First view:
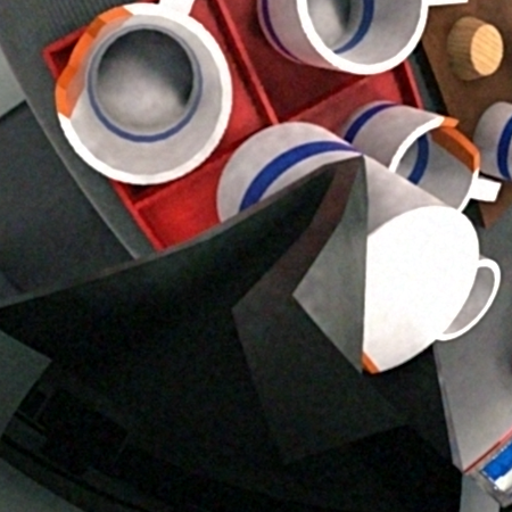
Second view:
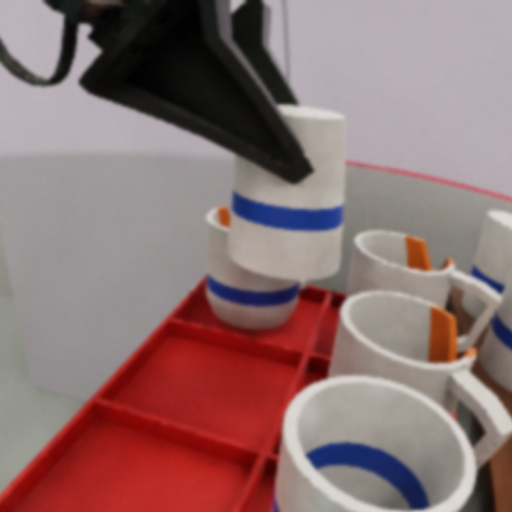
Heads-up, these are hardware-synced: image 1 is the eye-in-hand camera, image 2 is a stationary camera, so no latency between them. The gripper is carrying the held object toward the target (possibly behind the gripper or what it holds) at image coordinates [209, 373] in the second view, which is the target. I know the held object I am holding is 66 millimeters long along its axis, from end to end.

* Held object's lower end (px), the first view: (290, 194)
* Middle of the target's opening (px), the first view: (243, 233)
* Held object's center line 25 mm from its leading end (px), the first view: (322, 224)
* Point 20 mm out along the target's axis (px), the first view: (254, 253)
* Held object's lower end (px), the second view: (283, 255)
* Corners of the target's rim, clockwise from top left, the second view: (169, 320), (304, 352), (262, 449), (97, 397)
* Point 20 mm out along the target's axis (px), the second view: (210, 336)
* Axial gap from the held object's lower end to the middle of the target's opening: 50.1 mm
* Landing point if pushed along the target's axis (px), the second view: (274, 348)
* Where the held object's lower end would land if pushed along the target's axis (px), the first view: (252, 154)
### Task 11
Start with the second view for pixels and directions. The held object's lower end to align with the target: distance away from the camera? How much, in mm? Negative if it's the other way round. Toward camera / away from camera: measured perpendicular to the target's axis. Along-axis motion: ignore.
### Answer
-27.2
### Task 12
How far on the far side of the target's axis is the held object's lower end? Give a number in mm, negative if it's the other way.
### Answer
27.2
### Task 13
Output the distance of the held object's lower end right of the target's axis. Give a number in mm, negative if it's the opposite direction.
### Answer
30.6
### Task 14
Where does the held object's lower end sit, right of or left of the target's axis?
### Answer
Right
